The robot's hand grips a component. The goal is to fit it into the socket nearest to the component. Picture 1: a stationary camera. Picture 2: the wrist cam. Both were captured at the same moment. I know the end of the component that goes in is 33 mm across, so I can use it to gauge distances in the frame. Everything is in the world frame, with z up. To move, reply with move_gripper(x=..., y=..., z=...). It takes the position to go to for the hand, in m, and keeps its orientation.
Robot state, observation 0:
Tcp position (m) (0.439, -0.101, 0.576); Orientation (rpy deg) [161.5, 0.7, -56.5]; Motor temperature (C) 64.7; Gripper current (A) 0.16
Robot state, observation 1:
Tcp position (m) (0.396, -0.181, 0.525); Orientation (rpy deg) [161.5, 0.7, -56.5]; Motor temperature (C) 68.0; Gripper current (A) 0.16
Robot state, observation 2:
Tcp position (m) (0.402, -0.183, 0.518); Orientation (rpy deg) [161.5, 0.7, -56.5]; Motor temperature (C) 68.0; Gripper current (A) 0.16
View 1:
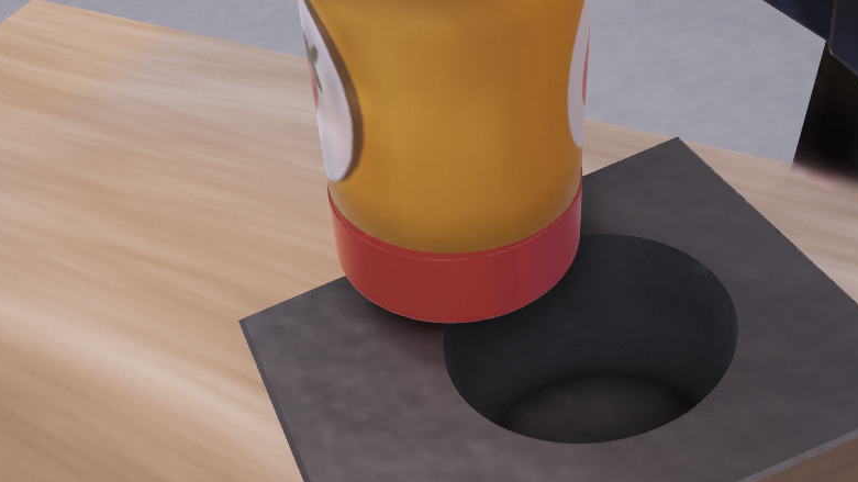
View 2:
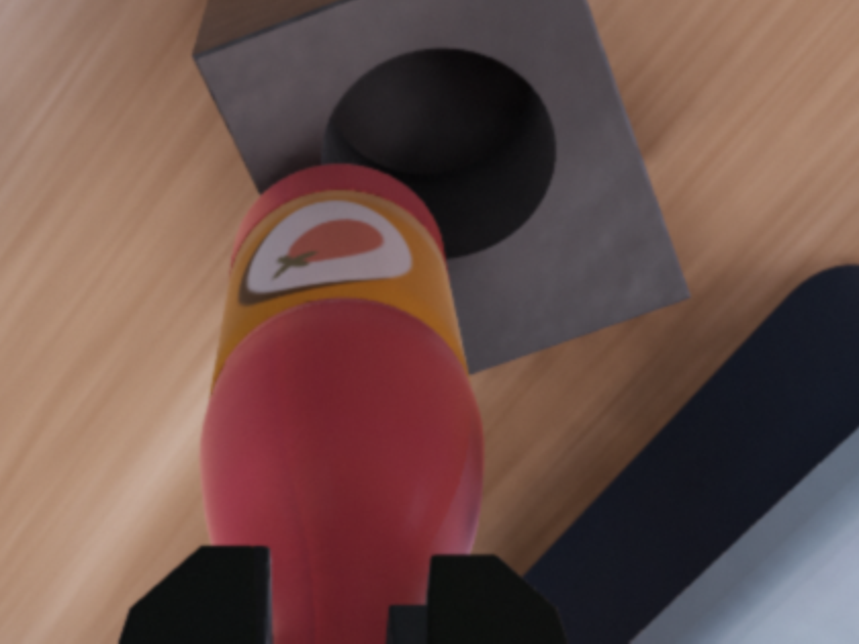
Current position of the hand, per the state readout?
(0.402, -0.183, 0.518)
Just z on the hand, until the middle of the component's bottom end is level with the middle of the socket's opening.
move_gripper(x=0.402, y=-0.183, z=0.514)
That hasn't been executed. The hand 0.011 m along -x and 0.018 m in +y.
move_gripper(x=0.391, y=-0.165, z=0.518)
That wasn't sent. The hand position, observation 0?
(0.439, -0.101, 0.576)
